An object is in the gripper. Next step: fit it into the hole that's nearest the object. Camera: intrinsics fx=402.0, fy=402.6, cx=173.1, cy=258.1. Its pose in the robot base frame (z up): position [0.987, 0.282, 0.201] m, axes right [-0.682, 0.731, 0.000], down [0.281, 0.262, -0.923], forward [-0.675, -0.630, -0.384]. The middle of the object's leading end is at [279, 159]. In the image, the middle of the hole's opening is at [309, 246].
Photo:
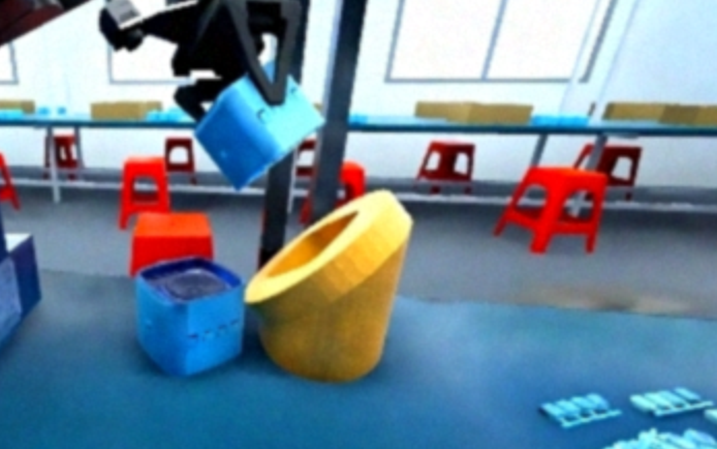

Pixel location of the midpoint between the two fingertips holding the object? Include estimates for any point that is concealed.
[251, 131]
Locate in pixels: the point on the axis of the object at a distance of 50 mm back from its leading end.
[243, 112]
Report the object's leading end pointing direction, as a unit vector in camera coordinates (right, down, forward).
[0.61, 0.79, 0.01]
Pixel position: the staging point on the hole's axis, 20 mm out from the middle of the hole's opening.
[294, 227]
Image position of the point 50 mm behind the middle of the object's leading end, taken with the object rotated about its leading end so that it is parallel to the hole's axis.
[241, 113]
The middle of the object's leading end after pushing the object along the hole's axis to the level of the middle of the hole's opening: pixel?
[334, 225]
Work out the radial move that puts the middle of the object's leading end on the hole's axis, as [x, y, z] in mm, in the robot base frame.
[20.0, -10.1, -16.0]
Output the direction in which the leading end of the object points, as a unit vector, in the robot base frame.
[-0.20, 0.65, -0.73]
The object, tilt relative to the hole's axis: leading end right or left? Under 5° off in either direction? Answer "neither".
neither
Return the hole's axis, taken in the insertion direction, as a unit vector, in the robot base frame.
[-0.24, 0.66, -0.72]
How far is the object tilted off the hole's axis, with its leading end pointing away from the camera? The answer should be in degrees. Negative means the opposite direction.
-2
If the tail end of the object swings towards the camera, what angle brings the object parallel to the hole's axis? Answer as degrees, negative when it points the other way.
2
